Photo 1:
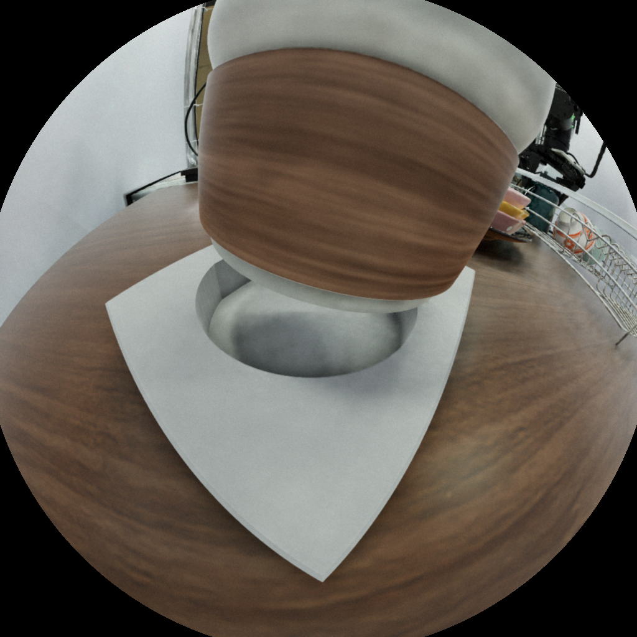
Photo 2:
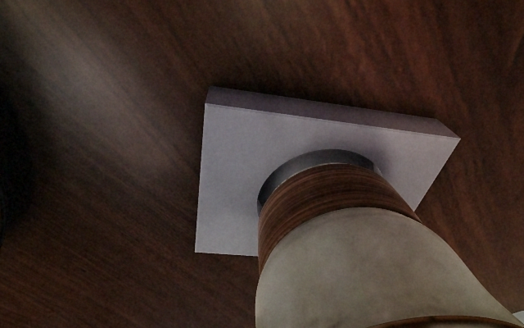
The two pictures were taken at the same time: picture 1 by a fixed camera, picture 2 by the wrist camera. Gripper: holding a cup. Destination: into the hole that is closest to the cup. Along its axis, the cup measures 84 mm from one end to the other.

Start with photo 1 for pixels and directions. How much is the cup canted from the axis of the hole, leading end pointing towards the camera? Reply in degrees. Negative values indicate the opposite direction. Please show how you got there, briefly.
Leading end at [331, 231]
30 mm back along its center line: [361, 126]
If it were straight, that would be at [343, 123]
The difference has a component of 0.6 px closer to the camera
At about 0.47 px/mm, that's 0.6 / 0.47 = 1.3 mm
Its rear end leans asin(1.3 / 30) = 2° that way, so its leading end points farther from the camera
So: -2
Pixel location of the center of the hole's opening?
[307, 279]
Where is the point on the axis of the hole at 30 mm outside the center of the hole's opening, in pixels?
[313, 185]
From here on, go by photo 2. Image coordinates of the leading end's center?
[326, 219]
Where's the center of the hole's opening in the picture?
[320, 203]
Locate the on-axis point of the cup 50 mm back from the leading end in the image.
[359, 308]
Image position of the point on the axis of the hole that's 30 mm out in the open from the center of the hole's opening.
[334, 246]
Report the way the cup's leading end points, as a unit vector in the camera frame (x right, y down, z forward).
[-0.04, -0.45, 0.89]
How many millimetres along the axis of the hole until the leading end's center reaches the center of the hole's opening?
17.3 mm
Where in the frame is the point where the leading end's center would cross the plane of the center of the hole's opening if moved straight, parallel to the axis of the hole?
[318, 196]
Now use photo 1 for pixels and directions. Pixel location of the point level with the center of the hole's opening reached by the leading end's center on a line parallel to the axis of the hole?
[325, 282]
